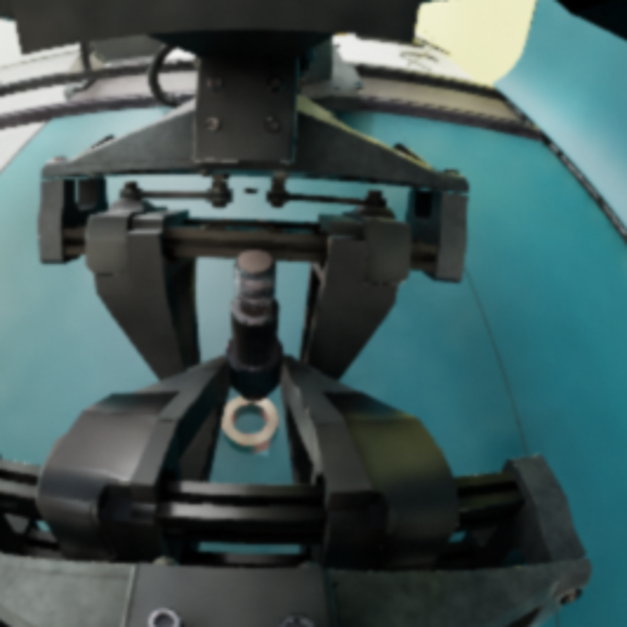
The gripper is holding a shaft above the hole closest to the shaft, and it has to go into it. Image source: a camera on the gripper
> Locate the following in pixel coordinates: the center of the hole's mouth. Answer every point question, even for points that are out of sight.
[249, 418]

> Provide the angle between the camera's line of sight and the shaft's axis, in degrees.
32

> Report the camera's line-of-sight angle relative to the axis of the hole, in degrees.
26

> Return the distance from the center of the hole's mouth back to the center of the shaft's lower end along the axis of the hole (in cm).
2.05

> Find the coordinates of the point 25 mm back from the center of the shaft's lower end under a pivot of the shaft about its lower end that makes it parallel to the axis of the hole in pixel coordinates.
[252, 355]

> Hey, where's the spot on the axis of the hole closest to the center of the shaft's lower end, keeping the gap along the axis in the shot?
[248, 396]

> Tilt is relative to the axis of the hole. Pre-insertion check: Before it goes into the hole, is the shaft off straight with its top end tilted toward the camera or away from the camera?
Its top end is tilted 2° away from the camera.

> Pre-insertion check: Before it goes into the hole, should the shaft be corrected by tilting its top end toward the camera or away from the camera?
Its top end should be tilted 2° toward the camera.

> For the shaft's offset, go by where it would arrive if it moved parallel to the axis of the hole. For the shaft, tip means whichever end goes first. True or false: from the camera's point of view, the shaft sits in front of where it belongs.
False
